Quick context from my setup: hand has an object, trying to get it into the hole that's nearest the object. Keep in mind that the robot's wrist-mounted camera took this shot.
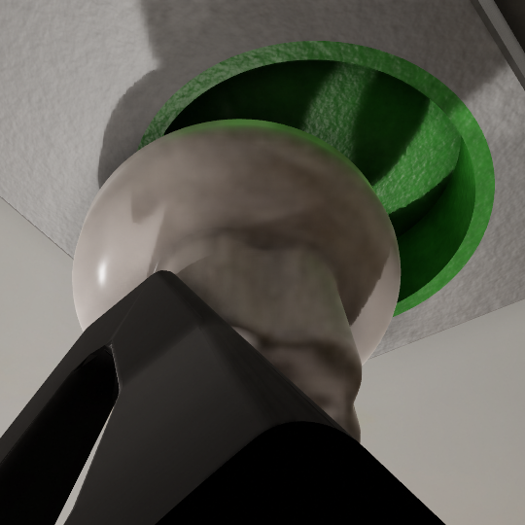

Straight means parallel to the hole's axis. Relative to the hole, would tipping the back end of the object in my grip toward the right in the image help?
No

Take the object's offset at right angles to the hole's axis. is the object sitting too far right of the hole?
no

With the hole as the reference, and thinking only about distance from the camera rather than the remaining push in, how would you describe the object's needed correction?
Closer to the camera

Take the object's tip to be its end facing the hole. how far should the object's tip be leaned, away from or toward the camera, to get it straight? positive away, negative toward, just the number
-13.0°
